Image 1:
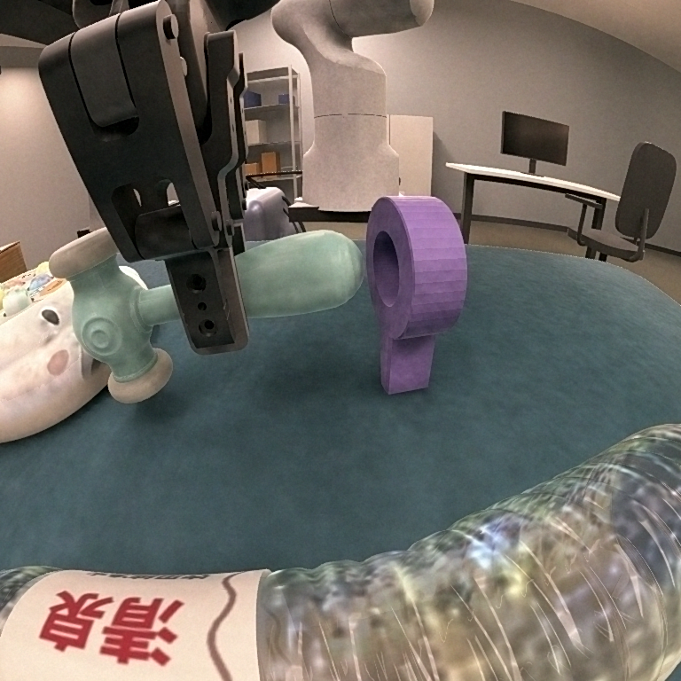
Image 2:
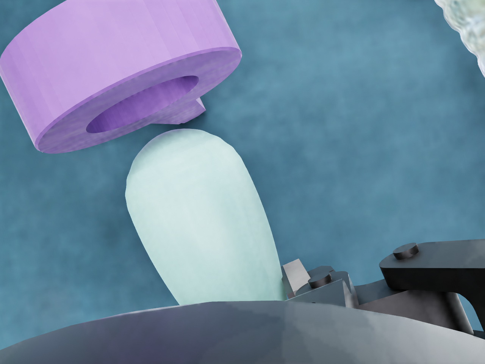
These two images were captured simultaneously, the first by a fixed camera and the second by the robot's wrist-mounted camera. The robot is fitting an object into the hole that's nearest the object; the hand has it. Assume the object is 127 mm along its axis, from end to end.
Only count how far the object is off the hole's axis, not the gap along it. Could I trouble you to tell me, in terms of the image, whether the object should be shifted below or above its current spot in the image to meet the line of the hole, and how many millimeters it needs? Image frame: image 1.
Below, 3.3 mm

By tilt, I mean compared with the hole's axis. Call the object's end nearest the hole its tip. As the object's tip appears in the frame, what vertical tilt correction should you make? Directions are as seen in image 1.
Tip tilted down

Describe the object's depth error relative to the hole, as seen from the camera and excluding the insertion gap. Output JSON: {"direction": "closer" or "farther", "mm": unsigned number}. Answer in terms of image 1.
{"direction": "closer", "mm": 2.9}

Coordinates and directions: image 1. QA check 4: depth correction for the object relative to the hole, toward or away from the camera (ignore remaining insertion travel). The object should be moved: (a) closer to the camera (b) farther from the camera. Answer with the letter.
b

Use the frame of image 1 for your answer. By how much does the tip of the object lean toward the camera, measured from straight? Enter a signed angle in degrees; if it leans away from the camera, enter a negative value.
4°

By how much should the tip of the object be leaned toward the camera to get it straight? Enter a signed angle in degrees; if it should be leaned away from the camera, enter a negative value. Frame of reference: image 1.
-4°

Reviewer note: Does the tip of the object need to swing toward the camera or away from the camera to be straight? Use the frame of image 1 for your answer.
The tip needs to swing 4° away from the camera.
